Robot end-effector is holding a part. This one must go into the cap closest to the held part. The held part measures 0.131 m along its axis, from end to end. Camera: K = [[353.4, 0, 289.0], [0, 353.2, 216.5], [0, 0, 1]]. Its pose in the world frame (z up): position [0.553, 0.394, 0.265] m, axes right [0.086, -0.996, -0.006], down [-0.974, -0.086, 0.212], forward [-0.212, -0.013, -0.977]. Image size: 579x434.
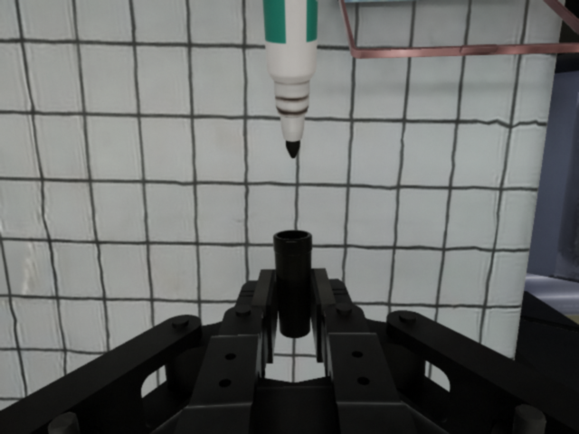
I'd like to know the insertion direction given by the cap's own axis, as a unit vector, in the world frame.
[-0.99, -0.11, -0.01]

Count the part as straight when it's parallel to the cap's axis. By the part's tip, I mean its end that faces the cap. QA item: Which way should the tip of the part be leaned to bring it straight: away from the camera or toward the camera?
The tip should be leaned 23° toward the camera.

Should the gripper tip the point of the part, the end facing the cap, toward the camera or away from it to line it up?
Toward the camera

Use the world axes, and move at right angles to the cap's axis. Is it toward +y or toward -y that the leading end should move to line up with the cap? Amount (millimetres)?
+y, 1 mm

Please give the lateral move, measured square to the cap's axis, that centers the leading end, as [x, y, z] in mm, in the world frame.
[0.0, 1.0, -4.7]

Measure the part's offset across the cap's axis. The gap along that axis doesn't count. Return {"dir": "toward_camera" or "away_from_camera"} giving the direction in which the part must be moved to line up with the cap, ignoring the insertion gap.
{"dir": "away_from_camera"}

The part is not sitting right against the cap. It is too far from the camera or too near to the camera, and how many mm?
Too near to the camera, by 5 mm.

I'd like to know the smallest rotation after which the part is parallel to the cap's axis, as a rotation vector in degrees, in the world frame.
[-3, 23, 0]
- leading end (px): [293, 157]
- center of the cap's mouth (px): [292, 234]
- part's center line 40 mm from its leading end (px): [291, 41]
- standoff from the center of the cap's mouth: 32 mm
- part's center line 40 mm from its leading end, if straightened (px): [290, 43]
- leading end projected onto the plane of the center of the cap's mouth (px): [295, 237]
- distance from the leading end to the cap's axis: 5 mm
